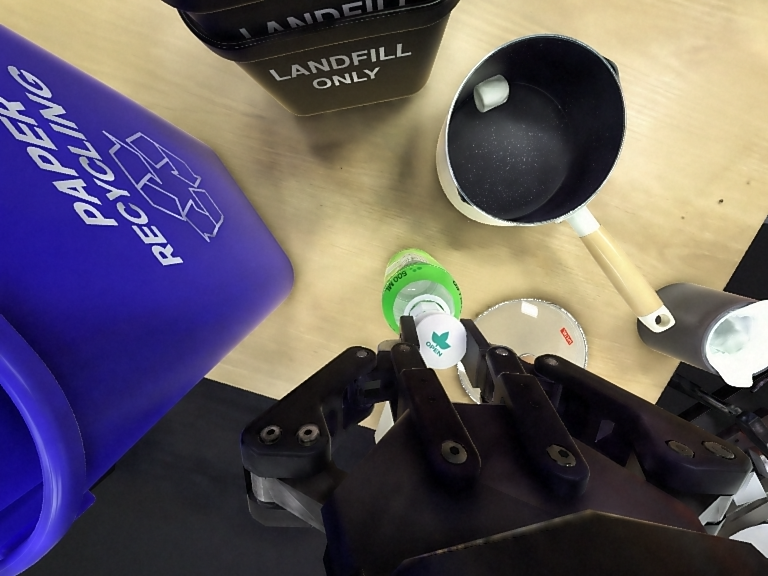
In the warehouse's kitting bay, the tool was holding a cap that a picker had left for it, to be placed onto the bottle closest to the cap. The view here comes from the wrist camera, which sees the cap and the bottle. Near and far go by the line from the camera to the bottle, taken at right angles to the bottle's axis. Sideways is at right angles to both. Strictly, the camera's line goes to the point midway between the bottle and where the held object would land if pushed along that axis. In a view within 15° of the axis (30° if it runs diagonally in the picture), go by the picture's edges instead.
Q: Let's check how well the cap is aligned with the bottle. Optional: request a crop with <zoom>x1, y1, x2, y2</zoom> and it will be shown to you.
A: <zoom>390, 280, 490, 380</zoom>
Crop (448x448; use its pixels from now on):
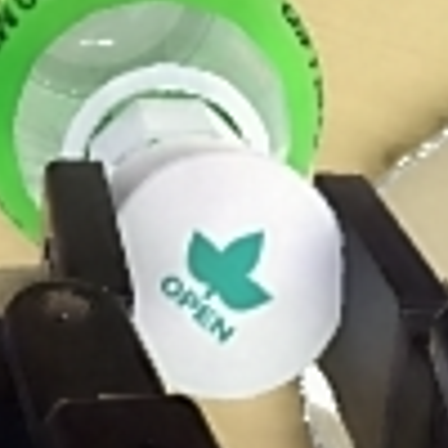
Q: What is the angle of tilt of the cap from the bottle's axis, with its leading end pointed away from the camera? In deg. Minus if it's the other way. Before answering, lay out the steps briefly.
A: Leading end at (194, 247)
20 mm back along its center line: (223, 272)
If it were straight, that would be at (216, 310)
The difference has a component of 32.0 px toward the camera
At about 7.95 px/mm, that's 32.0 / 7.95 = 4.0 mm
Its rear end leans asin(4.0 / 20) = 12° that way, so its leading end points away from the camera
So: 12
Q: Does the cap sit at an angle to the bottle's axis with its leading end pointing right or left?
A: left
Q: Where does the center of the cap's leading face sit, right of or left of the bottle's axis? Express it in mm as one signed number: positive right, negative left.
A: 0.2
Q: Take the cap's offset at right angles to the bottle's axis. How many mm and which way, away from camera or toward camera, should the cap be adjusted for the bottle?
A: 2.2 mm toward the camera.
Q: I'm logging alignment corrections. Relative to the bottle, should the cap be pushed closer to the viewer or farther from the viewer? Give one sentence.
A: It should be pushed closer to the viewer.
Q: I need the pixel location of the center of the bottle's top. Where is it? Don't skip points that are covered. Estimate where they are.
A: (180, 210)
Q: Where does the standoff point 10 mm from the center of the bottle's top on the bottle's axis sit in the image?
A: (189, 236)
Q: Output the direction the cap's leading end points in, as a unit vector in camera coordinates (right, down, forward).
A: [0.00, 0.02, 1.00]
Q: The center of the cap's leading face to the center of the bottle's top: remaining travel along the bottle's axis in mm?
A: 8.9 mm
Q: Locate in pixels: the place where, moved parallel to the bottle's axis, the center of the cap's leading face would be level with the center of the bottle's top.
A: (186, 224)
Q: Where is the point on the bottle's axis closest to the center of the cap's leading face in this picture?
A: (188, 233)
